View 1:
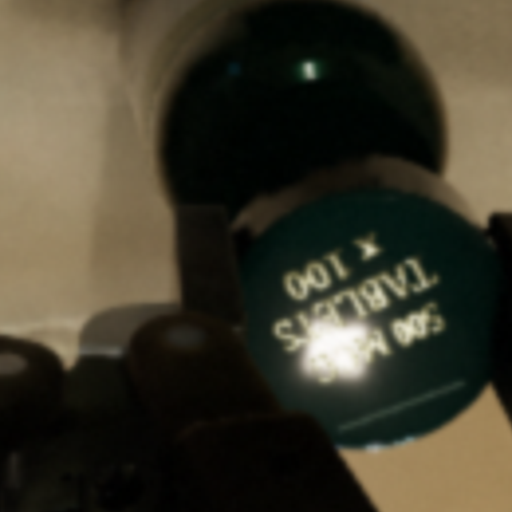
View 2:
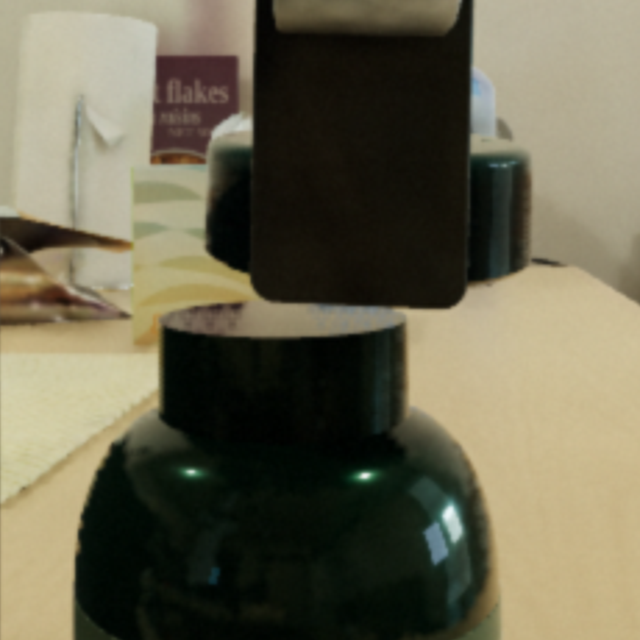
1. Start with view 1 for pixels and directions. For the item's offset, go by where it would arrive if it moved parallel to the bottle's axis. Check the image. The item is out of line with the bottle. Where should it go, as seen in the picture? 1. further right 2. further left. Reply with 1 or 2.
2
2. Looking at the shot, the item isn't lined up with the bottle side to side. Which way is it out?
Right
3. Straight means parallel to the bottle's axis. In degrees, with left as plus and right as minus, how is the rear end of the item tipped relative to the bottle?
+7°
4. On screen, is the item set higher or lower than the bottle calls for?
lower
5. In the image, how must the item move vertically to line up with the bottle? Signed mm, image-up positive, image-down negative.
+10.4 mm
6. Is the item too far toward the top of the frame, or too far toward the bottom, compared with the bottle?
Too far toward the bottom
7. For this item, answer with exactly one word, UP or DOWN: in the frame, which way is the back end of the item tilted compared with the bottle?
DOWN
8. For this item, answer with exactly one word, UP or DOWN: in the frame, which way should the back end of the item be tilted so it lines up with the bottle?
UP
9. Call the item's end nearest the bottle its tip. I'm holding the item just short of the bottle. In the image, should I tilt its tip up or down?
Down
